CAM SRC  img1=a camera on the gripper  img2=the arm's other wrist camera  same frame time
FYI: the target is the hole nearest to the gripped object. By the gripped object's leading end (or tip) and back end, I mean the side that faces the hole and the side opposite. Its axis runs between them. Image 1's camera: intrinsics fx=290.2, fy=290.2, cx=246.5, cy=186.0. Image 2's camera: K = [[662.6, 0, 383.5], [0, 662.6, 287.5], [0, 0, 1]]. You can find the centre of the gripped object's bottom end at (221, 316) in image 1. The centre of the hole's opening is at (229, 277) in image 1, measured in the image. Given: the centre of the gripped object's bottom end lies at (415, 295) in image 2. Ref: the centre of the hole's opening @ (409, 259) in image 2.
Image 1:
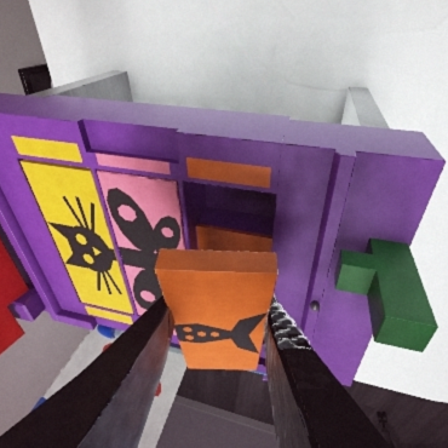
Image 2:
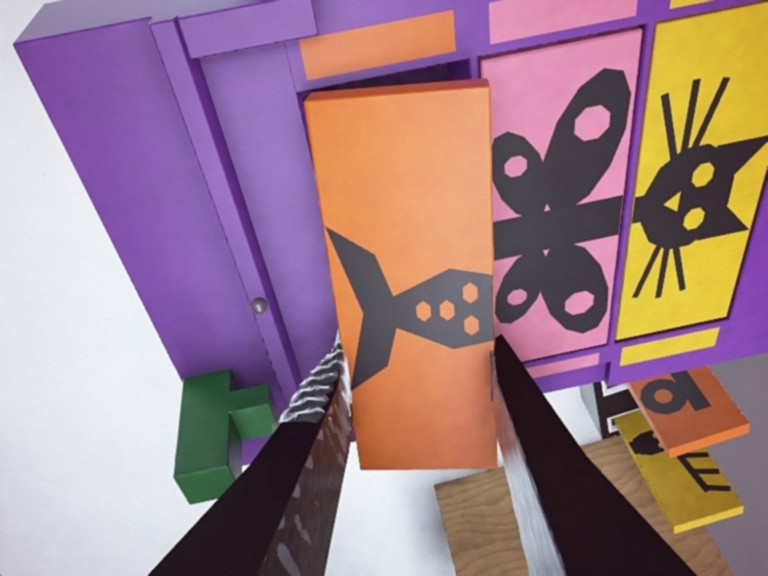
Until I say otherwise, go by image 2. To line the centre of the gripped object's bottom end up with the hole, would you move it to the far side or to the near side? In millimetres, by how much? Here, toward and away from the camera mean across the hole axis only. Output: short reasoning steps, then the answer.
Image 2: leading end at (415, 295), hole at (409, 259)
Image 1: leading end at (221, 316), hole at (229, 277)
Let g be the gap along the axis, d the offset away from image 2's camera, and s the offset to the right in image 2
s ≈ -1.1 mm
In image 2 it looks 8.1 mm out along the axis: 0.62 g + 0.78 d = 8.1
In image 1 it looks 15.0 mm out along the axis: 0.78 g - 0.59 d + 0.22 s = 15.0
Solving: g = 17.1 mm, d = -3.2 mm
Answer: 3.2 mm to the far side

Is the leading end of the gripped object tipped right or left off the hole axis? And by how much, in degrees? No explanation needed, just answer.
11° right

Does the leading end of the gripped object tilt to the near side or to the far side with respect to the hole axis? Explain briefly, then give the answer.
Leading end at (415, 295)
10 mm back along its center line: (413, 319)
If it were straight, that would be at (424, 325)
The difference has a component of 7.8 px to the near side
At about 3.44 px/mm, that's 7.8 / 3.44 = 2.3 mm
Its back end leans asin(2.3 / 10) = 13° that way, so its leading end points to the far side
Answer: Far side

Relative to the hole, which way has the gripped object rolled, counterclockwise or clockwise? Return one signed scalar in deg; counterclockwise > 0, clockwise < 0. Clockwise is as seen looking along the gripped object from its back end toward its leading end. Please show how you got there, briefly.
Across its leading end, its midline runs from (340, 298) to (492, 292)
Matched to the hole, that would run from (340, 301) to (492, 288)
So it's rolled about 3° clockwise
Answer: -3

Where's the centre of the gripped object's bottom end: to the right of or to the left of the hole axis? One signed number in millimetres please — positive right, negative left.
-1.1

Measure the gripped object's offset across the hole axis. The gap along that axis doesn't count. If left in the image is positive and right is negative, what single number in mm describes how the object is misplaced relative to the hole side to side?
+1.1 mm
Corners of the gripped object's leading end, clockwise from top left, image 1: (159, 247), (276, 251), (256, 354), (189, 352)
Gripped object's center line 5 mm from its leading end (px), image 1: (220, 329)
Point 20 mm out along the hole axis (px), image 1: (215, 316)
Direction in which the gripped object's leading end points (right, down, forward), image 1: [0.01, -0.69, 0.73]
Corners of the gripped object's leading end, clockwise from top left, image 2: (309, 92), (488, 77), (496, 450), (363, 451)
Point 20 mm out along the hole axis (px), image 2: (426, 312)
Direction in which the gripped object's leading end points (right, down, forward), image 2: [0.08, -0.49, 0.87]
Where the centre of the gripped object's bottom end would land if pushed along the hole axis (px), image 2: (401, 250)
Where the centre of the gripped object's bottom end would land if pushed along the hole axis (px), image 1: (232, 282)

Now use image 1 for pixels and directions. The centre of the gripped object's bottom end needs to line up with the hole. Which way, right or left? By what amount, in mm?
2.1 mm left

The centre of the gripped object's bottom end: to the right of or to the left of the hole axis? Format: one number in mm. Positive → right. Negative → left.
2.1
